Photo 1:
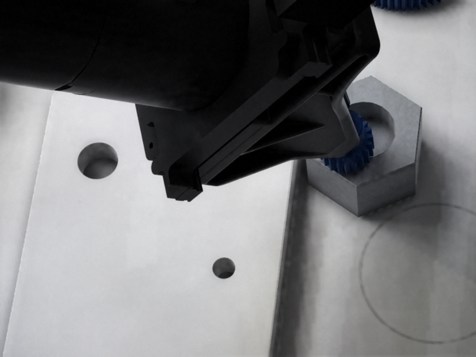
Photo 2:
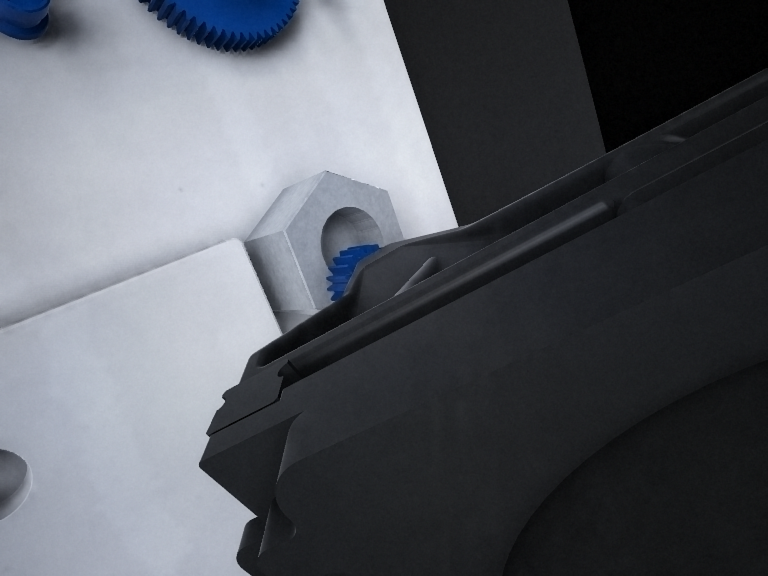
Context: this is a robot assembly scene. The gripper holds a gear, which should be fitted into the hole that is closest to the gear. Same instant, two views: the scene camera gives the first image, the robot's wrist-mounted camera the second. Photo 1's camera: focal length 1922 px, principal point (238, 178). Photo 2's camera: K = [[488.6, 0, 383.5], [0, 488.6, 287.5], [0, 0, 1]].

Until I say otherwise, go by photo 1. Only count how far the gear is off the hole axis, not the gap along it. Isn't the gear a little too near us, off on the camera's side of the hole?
Yes

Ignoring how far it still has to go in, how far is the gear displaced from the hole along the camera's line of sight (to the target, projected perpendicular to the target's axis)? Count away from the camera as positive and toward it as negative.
-9.4 mm

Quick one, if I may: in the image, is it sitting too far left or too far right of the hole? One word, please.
left

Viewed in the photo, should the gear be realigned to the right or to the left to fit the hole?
Right

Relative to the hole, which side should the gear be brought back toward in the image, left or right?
Right
